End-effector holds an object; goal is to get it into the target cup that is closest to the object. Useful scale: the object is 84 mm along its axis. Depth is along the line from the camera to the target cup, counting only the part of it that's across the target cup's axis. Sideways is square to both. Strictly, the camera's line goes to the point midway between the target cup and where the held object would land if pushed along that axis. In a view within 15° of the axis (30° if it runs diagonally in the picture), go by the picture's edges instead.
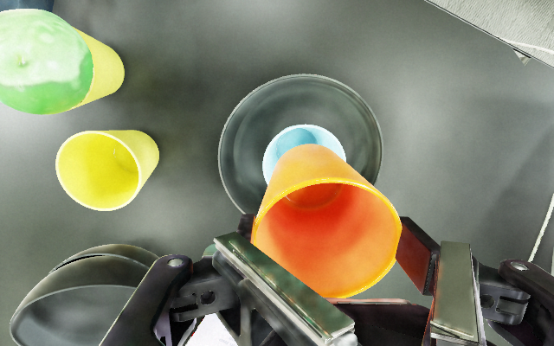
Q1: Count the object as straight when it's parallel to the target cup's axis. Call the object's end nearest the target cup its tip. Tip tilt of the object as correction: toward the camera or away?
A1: As correction, the tip should be tilted 7.1° away from the camera.
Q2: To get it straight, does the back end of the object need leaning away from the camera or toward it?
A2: Toward the camera
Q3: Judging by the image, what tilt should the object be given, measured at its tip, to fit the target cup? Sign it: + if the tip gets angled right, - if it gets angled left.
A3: -3.8°
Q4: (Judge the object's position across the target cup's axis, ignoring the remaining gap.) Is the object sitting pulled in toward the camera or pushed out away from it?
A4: Pulled in toward the camera, 6.4 mm.
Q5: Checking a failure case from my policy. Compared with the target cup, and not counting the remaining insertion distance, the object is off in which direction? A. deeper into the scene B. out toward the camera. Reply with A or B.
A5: B
